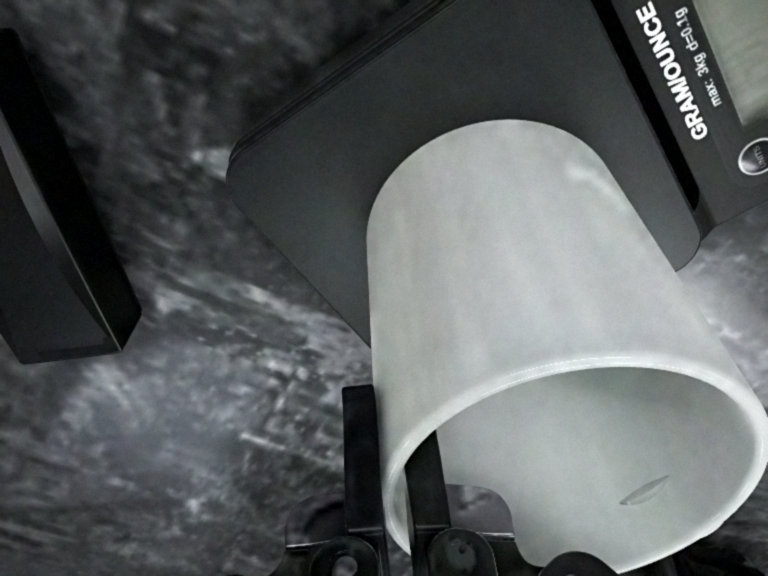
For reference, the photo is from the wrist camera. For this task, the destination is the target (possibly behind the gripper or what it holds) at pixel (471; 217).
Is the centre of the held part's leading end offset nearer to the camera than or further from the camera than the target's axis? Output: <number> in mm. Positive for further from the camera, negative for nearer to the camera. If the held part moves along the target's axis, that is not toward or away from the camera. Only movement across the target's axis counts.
-3

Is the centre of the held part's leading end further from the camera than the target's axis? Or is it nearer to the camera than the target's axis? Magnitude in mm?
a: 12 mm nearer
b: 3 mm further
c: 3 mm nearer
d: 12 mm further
c

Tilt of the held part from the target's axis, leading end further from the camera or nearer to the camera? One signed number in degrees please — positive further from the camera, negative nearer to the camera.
-3.9

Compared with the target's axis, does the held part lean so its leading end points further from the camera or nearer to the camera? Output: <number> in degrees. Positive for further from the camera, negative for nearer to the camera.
-3.9

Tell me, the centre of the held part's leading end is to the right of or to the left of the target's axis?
Right

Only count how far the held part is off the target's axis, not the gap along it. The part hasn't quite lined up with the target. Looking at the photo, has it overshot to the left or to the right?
It has overshot to the right.

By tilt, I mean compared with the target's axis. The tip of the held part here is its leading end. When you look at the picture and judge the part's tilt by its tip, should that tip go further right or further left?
The tip should go further right.

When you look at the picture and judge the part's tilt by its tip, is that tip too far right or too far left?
The tip is too far left.
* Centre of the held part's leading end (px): [490, 232]
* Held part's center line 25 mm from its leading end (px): [506, 282]
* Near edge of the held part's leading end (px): [464, 123]
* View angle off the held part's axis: 36.8 deg
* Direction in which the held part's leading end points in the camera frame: [-0.06, -0.63, 0.77]

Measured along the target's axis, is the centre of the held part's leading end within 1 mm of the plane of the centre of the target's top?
No
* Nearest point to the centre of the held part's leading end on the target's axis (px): [478, 245]
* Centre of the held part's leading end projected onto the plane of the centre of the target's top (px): [483, 205]
